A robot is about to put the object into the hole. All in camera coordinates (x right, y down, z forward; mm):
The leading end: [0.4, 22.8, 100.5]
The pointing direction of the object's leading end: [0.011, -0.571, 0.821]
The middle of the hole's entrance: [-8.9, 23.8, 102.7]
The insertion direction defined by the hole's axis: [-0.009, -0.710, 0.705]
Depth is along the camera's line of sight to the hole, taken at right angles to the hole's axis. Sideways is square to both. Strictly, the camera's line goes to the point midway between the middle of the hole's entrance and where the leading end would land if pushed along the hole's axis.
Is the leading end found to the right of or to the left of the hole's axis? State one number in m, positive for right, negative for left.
0.009
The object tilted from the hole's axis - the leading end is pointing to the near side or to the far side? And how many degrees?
10.3 deg to the far side
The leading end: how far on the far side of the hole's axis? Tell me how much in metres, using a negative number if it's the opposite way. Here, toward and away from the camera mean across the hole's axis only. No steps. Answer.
-0.003
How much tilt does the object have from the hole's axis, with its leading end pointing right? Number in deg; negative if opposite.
1.6
